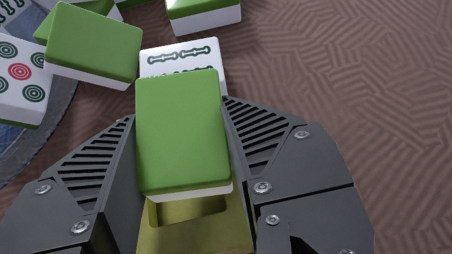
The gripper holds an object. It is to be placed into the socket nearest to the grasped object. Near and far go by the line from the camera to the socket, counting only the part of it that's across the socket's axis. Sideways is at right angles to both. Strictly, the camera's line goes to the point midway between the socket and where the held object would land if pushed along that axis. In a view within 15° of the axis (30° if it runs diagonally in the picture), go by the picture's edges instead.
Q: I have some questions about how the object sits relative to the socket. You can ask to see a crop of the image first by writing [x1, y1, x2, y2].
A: [110, 24, 340, 254]
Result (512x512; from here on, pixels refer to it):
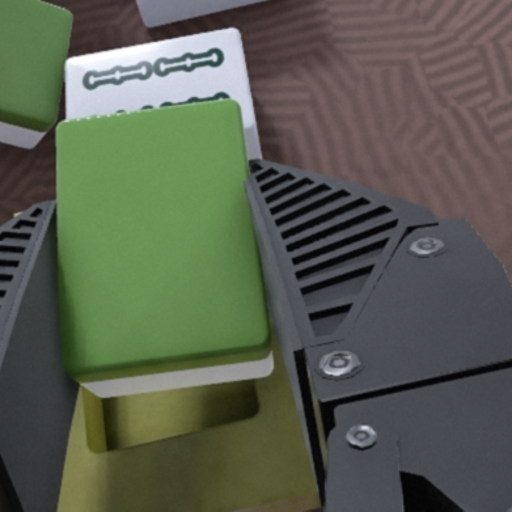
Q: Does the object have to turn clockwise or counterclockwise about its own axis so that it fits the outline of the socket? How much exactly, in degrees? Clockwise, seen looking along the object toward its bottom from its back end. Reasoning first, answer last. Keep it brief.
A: Across its bottom, its midline runs from x=91, y=281 to x=259, y=260
Matched to the socket, that would run from x=92, y=289 to x=258, y=253
So it's rolled about 5° clockwise
Answer: 5 degrees counterclockwise
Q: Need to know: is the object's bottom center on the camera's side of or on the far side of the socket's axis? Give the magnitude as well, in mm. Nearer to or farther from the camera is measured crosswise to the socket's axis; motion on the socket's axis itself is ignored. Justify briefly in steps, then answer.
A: Bottom at x=175, y=271, socket at x=157, y=323
Gap along the axis ≈ 12.9 mm
Pushed straight in, it lands at x=187, y=294
Its miss has a component of 10.1 px away from the camera
Scale that way ≈ 4.08 px/mm
Offset = 10.1 / 4.08 = 2.5 mm
Answer: 2.5 mm to the far side
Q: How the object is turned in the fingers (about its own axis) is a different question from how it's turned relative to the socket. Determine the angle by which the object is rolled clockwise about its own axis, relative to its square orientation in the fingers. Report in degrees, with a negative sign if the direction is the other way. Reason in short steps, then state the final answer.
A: Across its bottom, its midline runs from x=91, y=281 to x=259, y=260
Square in the fingers, that would run from x=92, y=288 to x=258, y=253
So it's rolled about 5° clockwise
Answer: 5
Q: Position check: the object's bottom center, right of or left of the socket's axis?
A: Right
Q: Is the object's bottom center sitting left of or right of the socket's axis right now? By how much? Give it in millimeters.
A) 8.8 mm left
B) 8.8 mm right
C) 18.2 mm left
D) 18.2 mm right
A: B
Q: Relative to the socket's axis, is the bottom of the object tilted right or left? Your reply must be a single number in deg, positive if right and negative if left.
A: -1
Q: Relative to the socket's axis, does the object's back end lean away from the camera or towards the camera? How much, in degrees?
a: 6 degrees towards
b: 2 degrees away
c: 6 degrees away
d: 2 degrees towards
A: a
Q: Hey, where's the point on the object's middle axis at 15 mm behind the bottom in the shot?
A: x=164, y=244
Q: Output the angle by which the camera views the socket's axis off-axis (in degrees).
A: 24
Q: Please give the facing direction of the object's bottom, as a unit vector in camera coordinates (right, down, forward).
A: [0.04, 0.39, 0.92]
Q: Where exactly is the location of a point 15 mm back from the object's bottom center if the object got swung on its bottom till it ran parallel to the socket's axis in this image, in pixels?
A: x=160, y=239
